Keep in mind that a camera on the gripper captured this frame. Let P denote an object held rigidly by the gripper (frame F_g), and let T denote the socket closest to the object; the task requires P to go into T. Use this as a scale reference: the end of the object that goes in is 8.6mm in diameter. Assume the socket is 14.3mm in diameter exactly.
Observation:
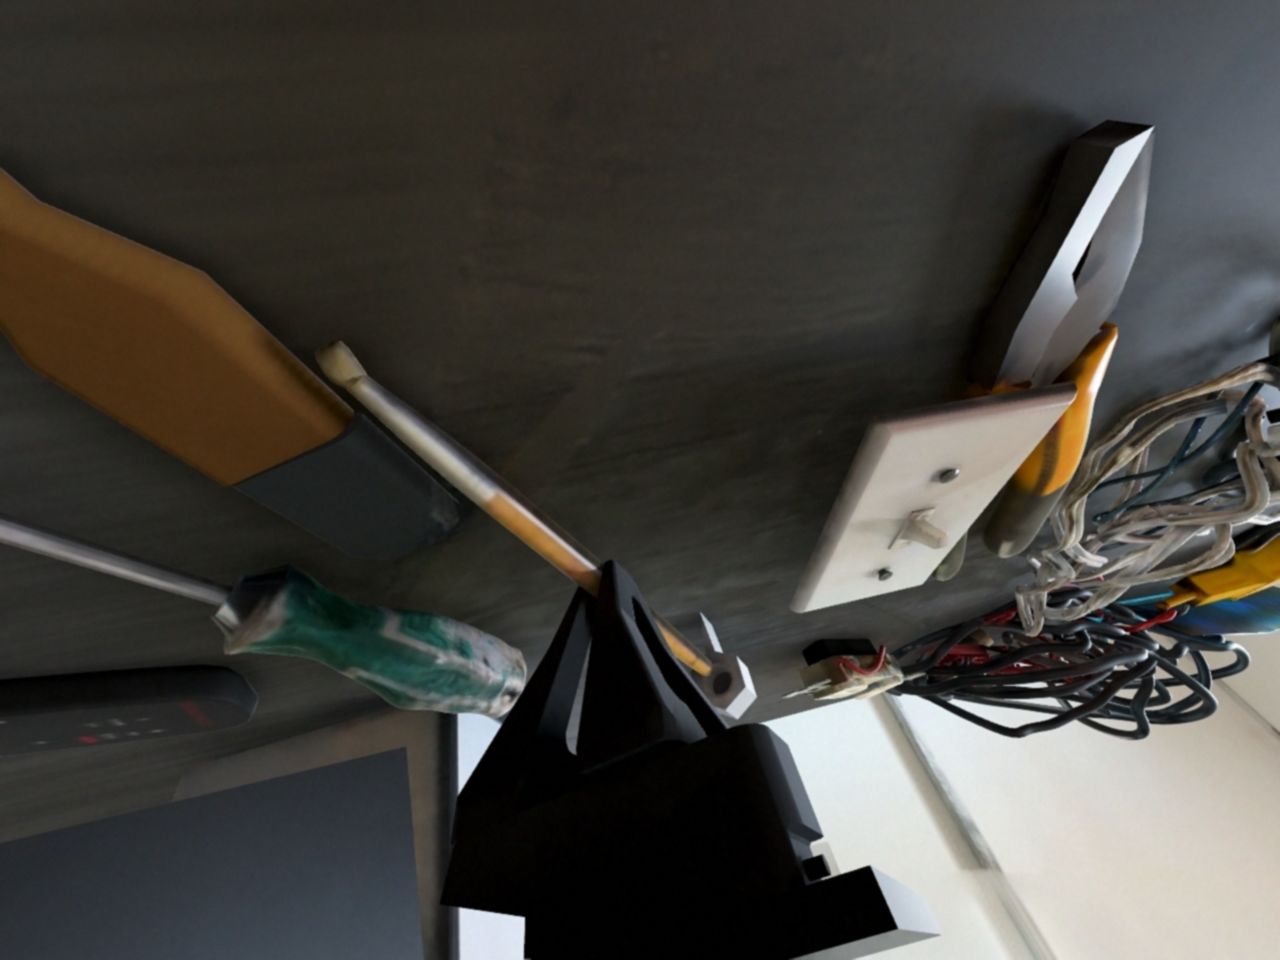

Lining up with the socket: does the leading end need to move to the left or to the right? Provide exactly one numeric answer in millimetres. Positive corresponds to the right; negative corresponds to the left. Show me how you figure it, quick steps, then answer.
Leading end at [707, 669], socket at [717, 678]
Gap along the axis ≈ 1.9 mm
Pushed straight in, it lands at [708, 670]
Its miss has a component of 7.8 px to the left
Scale that way ≈ 1.96 px/mm
Offset = 7.8 / 1.96 = 4.0 mm
Answer: 4.0
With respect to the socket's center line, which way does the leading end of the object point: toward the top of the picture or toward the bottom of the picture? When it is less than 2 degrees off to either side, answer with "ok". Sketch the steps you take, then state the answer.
Leading end at [707, 669]
50 mm back along its center line: [660, 630]
If it were straight, that would be at [670, 637]
The difference has a component of 8.5 px toward the top of the picture
At about 2.39 px/mm, that's 8.5 / 2.39 = 3.6 mm
Its tail end leans asin(3.6 / 50) = 4° that way, so its leading end points toward the bottom of the picture
Answer: down
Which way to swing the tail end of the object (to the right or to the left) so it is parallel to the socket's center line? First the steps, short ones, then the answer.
Leading end at [707, 669]
50 mm back along its center line: [660, 630]
If it were straight, that would be at [670, 637]
The difference has a component of 10.5 px to the left
At about 2.24 px/mm, that's 10.5 / 2.24 = 4.7 mm
Its tail end leans asin(4.7 / 50) = 5° that way, so its leading end points to the right
Answer: right
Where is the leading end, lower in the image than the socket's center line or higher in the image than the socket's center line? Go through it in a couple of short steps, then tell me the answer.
Leading end at [707, 669], socket at [717, 678]
Gap along the axis ≈ 1.9 mm
Pushed straight in, it lands at [708, 670]
Its miss has a component of 9.3 px toward the top of the picture
Scale that way ≈ 2.15 px/mm
Offset = 9.3 / 2.15 = 4.3 mm
Answer: higher
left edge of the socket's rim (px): [703, 680]
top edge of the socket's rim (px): [715, 663]
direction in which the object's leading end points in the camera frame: [0.50, 0.60, 0.62]
